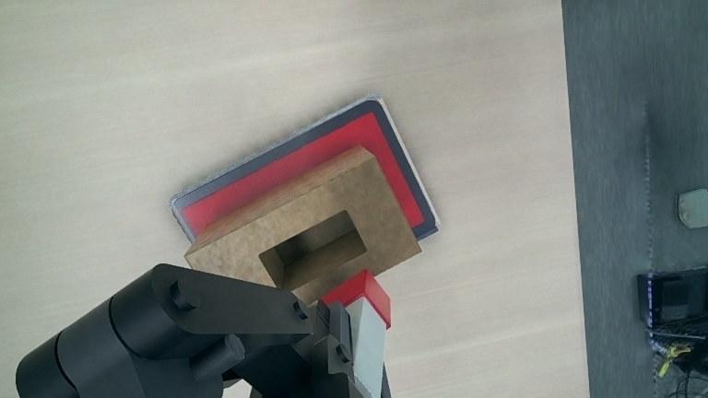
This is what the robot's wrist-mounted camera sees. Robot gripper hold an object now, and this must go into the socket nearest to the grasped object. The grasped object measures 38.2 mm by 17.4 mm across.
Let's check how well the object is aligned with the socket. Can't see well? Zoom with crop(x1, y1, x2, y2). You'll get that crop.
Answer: crop(230, 148, 480, 398)
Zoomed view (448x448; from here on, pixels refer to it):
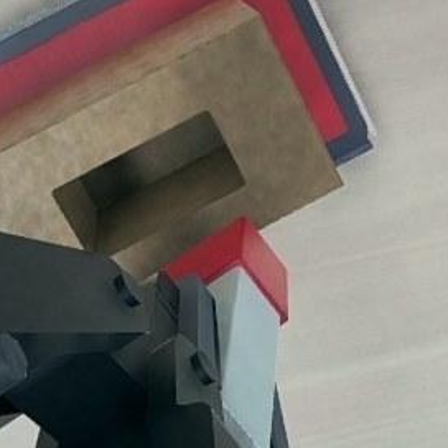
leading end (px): (200, 286)
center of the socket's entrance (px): (150, 188)
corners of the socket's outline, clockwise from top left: (49, 191), (207, 108), (247, 184), (93, 265)
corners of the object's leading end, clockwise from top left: (113, 300), (244, 213), (289, 271), (158, 354)
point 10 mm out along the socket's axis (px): (151, 202)
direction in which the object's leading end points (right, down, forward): [0.07, -0.25, 0.97]
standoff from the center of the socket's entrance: 12.1 mm
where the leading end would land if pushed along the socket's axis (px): (195, 265)

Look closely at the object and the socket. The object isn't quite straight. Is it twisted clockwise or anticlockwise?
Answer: anticlockwise

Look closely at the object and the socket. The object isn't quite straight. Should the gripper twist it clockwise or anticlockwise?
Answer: clockwise

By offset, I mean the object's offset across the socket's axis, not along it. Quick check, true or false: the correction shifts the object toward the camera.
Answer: True

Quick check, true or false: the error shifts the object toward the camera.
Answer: False

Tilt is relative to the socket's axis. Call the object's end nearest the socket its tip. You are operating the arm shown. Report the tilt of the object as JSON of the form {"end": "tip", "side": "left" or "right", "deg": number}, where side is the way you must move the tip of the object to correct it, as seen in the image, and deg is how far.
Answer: {"end": "tip", "side": "left", "deg": 11}

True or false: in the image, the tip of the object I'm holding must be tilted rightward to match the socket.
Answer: False
